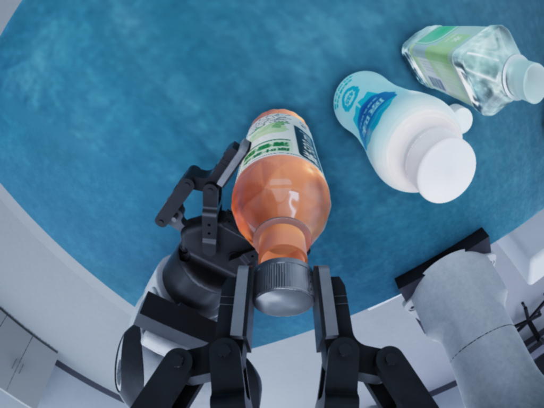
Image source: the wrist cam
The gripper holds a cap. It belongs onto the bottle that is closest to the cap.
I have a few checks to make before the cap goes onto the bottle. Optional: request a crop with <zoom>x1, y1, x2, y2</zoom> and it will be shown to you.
<zoom>240, 220, 340, 320</zoom>
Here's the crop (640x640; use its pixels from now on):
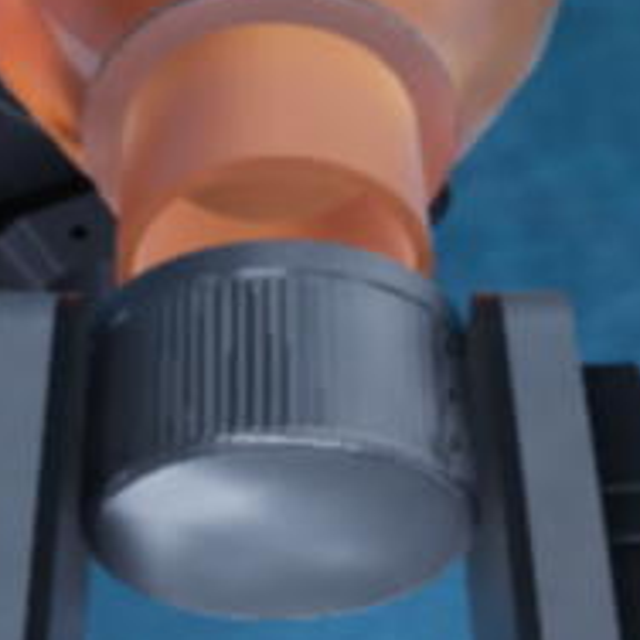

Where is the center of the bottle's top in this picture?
[274, 276]

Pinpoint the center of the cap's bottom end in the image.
[277, 351]

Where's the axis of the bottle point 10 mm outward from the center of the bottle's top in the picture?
[277, 369]

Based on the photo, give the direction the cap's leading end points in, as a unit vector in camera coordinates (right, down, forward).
[0.01, -0.66, 0.75]

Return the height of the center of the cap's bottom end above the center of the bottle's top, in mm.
3.1 mm

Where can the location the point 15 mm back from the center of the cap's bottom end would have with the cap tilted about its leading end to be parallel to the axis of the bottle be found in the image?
[281, 499]

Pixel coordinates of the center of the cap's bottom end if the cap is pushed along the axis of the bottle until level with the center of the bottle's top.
[276, 323]

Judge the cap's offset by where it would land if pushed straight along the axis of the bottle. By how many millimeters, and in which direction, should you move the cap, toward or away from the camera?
5.4 mm toward the camera

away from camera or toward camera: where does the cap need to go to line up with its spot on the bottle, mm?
toward camera, 5.4 mm

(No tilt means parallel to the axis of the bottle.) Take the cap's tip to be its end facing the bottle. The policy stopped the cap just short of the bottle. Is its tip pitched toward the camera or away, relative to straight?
Its tip is pitched toward the camera.
